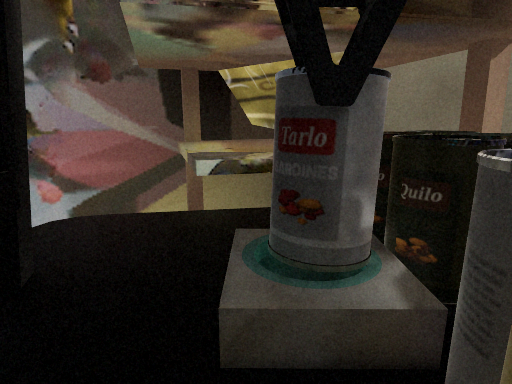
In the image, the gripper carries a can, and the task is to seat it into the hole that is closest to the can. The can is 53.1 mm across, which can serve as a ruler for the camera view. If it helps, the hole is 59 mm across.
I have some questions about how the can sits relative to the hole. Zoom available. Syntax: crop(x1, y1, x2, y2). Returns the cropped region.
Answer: crop(120, 70, 430, 380)
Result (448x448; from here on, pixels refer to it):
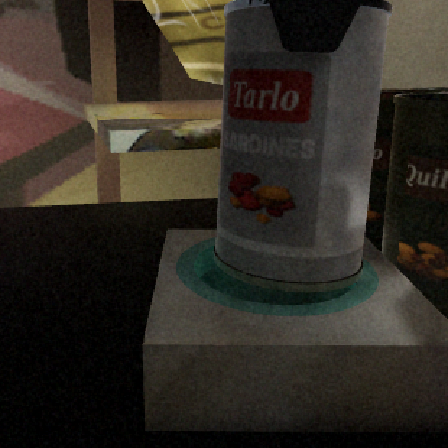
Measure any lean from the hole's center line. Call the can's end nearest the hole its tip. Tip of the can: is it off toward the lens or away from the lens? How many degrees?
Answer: Toward the lens, 2°
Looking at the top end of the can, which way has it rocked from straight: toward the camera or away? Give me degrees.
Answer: Away from the camera, 2°
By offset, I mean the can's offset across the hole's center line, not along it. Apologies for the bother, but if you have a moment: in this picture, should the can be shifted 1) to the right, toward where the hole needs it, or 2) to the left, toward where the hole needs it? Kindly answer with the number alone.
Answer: 2
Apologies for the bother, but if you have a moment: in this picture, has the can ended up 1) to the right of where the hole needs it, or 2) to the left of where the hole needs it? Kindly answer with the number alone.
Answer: 1
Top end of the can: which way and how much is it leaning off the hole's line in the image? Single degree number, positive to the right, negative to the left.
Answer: 2°
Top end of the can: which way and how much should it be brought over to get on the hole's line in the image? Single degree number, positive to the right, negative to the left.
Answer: -2°
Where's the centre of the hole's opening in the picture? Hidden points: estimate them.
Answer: [273, 265]
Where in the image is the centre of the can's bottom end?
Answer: [285, 259]
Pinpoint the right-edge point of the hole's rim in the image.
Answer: [357, 272]
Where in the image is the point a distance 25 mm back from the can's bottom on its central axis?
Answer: [290, 193]
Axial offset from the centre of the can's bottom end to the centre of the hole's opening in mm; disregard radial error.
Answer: 2 mm
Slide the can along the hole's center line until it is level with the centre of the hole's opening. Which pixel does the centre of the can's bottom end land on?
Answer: [285, 266]
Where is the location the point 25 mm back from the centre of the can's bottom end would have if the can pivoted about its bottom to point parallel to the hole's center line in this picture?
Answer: [288, 194]
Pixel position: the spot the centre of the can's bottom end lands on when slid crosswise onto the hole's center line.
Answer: [274, 259]
